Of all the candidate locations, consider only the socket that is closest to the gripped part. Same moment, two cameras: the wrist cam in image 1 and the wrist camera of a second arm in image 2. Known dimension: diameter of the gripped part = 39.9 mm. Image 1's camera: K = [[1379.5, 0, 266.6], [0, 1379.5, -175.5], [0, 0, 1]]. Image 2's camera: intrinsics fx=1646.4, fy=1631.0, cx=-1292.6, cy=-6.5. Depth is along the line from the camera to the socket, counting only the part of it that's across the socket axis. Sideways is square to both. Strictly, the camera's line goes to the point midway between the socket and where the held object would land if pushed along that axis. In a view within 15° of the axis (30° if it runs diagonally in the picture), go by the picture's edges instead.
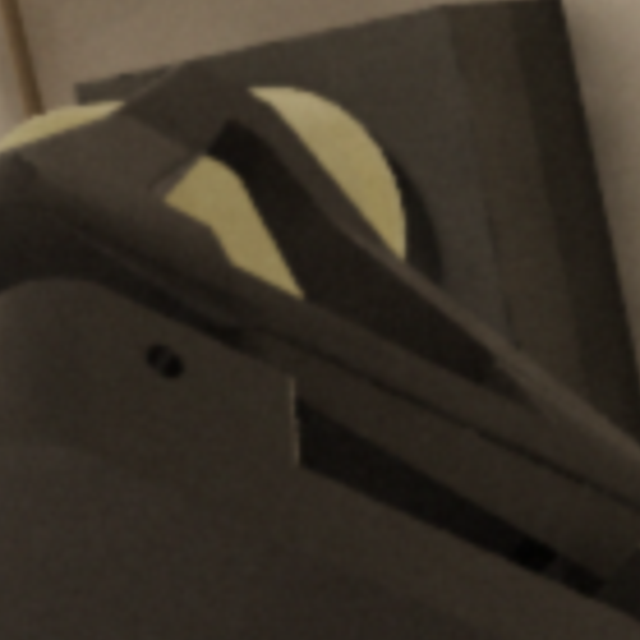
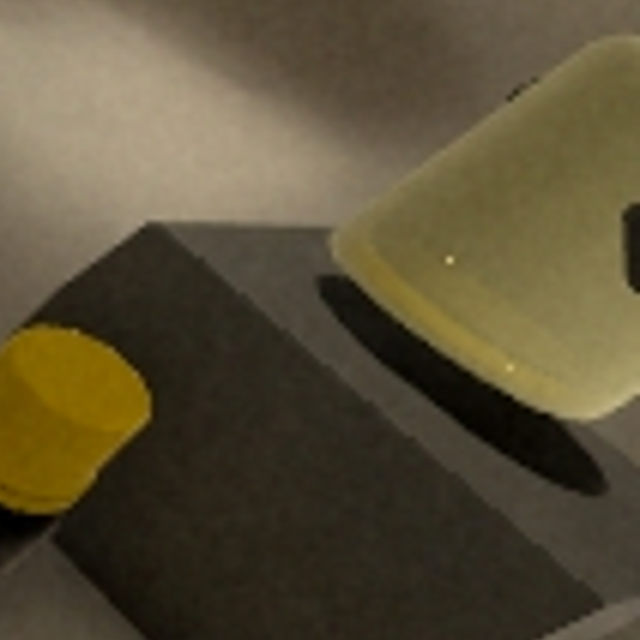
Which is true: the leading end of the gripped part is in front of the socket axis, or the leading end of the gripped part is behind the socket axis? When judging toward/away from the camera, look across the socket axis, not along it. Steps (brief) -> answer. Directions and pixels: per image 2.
Image 2: leading end at [449, 326], socket at [456, 379]
Image 1: leading end at [292, 225], socket at [311, 265]
Let g be the gap along the axis, d the offset away from image 2's camera, and s the offset downward in image 2
s ≈ -6.4 mm
In image 2 it looks 5.5 mm out along the axis: 0.97 g + 0.23 d = 5.5
In image 1 it looks 1.0 mm out along the axis: 0.57 g - 0.82 d + 0.03 s = 1.0
Solving: g = 5.2 mm, d = 2.1 mm
Answer: Behind
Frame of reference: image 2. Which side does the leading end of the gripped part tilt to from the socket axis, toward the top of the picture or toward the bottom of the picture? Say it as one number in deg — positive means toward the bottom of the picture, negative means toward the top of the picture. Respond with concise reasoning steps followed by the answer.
Leading end at [449, 326]
20 mm back along its center line: [569, 247]
If it were straight, that would be at [572, 249]
The difference has a component of 3.9 px toward the top of the picture
At about 8.47 px/mm, that's 3.9 / 8.47 = 0.5 mm
Its back end leans asin(0.5 / 20) = 1° that way, so its leading end points toward the bottom of the picture
Answer: 1
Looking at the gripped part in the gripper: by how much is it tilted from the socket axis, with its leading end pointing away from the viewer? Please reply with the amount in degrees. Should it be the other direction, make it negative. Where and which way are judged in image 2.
-1
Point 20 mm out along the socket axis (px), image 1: [232, 292]
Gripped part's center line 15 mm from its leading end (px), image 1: [232, 239]
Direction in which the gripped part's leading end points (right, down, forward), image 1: [0.57, 0.10, 0.82]
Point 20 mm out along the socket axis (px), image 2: [581, 303]
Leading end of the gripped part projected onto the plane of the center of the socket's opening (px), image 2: [419, 345]
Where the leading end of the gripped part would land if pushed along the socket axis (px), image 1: [311, 219]
